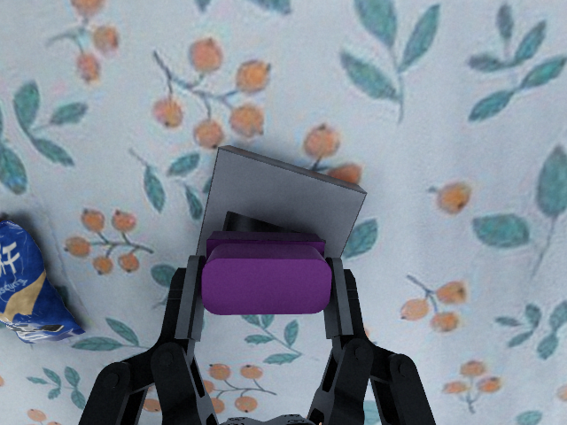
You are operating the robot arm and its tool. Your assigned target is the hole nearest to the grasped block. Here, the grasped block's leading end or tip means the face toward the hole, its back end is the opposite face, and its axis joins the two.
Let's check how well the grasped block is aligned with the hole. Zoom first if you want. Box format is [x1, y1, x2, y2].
[170, 160, 370, 360]
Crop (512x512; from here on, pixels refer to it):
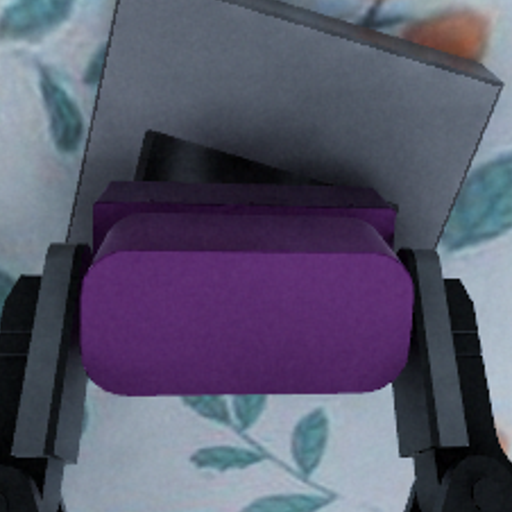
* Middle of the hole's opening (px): (255, 226)
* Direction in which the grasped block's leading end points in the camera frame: [-0.11, -0.16, 0.98]
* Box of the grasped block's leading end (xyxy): [106, 179, 375, 310]
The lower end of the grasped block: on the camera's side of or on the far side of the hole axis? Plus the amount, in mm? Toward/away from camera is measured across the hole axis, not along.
1.3 mm to the far side
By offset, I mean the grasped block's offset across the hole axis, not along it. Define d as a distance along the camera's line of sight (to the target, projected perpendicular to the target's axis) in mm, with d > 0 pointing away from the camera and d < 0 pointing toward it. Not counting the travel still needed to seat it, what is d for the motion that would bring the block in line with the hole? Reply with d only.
-1.3
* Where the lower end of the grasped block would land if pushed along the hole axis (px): (247, 229)
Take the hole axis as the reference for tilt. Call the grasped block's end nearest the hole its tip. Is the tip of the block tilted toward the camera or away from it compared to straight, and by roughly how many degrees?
Away from the camera, 10°
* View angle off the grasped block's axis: 19°
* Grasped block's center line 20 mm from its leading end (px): (245, 279)
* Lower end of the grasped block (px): (242, 248)
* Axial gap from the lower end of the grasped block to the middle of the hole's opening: 10.2 mm
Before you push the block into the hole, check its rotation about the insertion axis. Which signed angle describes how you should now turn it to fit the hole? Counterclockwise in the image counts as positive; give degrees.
-13°
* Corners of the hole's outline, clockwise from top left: (146, 128), (400, 205), (356, 318), (117, 247)
